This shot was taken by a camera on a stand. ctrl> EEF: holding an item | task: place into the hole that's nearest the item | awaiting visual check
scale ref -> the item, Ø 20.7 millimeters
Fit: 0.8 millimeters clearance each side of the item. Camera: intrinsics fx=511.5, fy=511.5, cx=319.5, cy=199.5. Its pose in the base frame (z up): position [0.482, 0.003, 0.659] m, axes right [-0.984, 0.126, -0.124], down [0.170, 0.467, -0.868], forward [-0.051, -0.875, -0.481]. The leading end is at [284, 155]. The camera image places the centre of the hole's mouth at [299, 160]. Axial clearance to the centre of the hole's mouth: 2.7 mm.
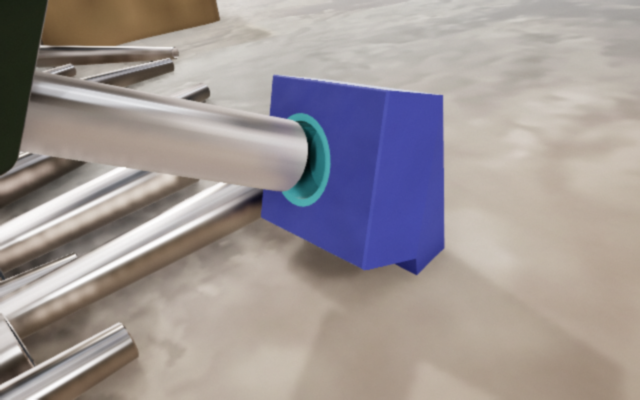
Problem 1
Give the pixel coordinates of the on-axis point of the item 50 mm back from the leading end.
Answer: [109, 125]
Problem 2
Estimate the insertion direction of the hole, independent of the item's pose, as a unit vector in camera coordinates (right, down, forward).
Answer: [0.76, -0.08, 0.64]
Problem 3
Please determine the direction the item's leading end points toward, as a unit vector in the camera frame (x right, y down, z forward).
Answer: [0.73, 0.08, 0.68]
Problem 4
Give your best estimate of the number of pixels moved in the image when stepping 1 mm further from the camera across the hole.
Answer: 2.2
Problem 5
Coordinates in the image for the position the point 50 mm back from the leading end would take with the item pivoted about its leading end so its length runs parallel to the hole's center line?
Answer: [105, 160]
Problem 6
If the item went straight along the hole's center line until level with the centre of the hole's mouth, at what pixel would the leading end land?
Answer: [292, 155]
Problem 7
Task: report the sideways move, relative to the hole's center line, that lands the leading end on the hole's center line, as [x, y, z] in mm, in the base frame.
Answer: [-1.8, 3.2, -0.4]
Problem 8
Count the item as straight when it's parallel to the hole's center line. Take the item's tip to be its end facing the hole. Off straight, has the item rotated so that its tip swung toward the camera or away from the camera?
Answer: Away from the camera
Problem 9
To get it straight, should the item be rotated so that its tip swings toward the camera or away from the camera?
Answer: Toward the camera
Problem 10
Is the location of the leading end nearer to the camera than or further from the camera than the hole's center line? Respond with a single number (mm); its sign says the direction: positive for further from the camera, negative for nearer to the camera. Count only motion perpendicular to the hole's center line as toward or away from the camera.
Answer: 3.4
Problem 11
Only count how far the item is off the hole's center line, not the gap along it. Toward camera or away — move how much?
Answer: 3.4 mm toward the camera.
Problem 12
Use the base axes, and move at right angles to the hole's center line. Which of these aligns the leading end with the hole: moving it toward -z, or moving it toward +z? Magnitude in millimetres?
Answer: -z, 0.4 mm
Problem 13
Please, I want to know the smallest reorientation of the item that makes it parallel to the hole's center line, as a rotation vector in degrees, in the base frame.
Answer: [-5, 8, 0]
